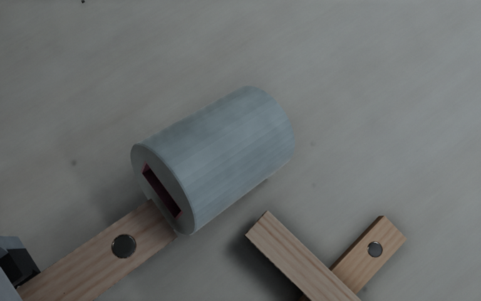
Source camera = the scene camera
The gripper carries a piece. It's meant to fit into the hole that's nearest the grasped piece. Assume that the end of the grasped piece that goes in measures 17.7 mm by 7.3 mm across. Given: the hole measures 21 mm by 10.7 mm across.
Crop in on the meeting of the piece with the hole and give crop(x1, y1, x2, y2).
crop(20, 81, 240, 301)
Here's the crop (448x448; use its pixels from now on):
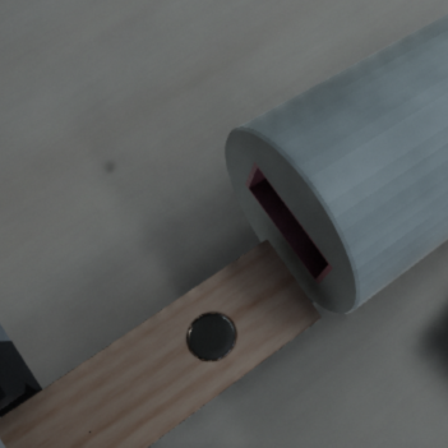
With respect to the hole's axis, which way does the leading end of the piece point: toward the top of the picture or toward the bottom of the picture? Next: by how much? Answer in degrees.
Up, 1 degree
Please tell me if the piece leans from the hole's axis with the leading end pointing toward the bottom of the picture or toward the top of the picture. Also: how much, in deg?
Up, 1 degree
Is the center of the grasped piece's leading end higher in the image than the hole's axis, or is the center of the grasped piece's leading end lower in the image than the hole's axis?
Lower
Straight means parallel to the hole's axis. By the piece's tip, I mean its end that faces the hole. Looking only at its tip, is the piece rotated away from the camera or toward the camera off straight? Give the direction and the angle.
Toward the camera, 7°
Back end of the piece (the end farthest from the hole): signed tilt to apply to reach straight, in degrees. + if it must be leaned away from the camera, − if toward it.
-7°
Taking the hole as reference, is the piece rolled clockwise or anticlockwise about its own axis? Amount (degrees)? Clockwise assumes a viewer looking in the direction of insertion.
Clockwise, 5 degrees
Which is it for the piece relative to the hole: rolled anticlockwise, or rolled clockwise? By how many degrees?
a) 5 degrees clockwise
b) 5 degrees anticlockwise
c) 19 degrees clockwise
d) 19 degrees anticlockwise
a
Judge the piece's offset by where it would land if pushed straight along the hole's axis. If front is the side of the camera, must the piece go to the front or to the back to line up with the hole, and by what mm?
To the front, 9 mm.
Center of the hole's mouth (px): [287, 224]
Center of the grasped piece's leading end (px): [292, 279]
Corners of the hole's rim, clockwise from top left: [257, 166], [328, 264], [315, 279], [248, 188]
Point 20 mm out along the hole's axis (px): [187, 288]
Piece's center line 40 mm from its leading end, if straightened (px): [88, 420]
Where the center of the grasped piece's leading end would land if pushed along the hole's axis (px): [300, 273]
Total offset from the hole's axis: 13 mm
